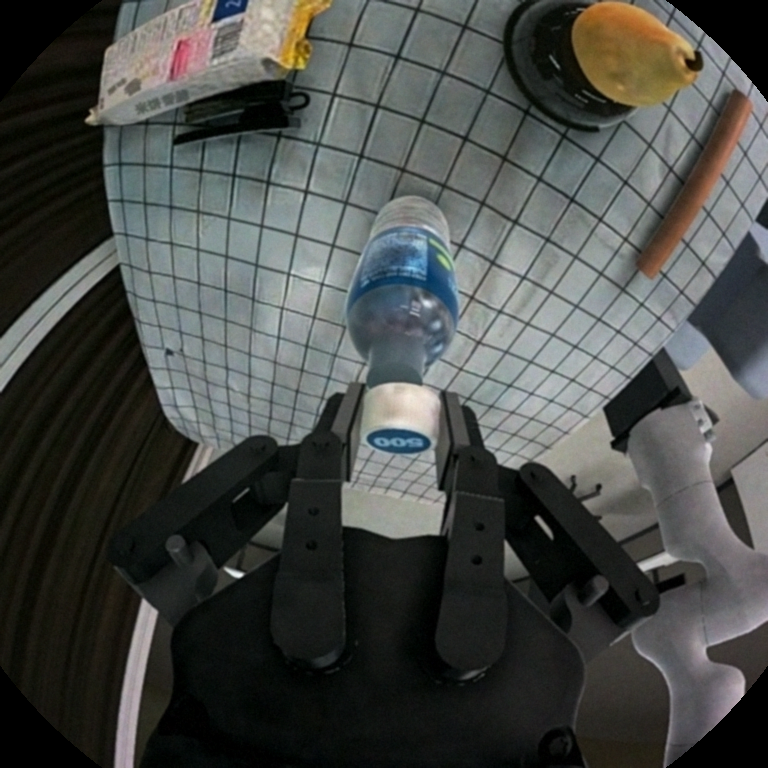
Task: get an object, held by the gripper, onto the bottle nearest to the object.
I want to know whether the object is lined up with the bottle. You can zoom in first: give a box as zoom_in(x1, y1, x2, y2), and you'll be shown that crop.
zoom_in(330, 330, 470, 470)
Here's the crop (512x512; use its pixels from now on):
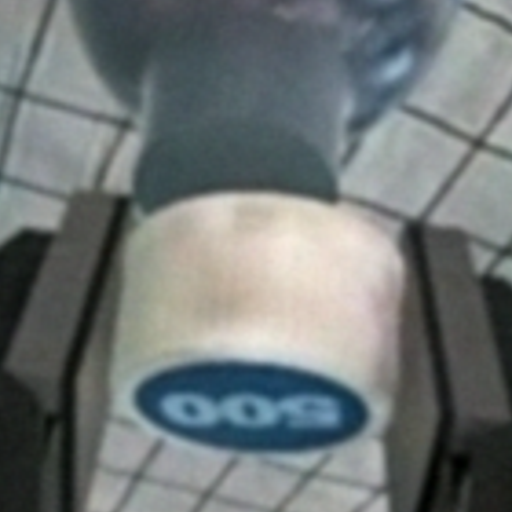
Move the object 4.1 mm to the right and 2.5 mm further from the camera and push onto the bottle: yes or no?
No. That move goes the wrong way. Swing the object's rear end 10° nearer to the camera, pivoting on its leading end. Move the object 4.1 mm to the left and 2.5 mm further from the camera. Then push it straight on.
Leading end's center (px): (263, 269)
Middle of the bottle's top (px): (235, 193)
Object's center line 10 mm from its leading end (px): (256, 350)
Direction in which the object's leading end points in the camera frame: [0.10, -0.84, 0.54]
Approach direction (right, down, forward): [0.10, -0.73, 0.67]
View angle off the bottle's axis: 47°
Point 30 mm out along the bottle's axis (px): (210, 404)
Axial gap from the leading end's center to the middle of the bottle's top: 13.3 mm
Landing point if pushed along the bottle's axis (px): (270, 183)
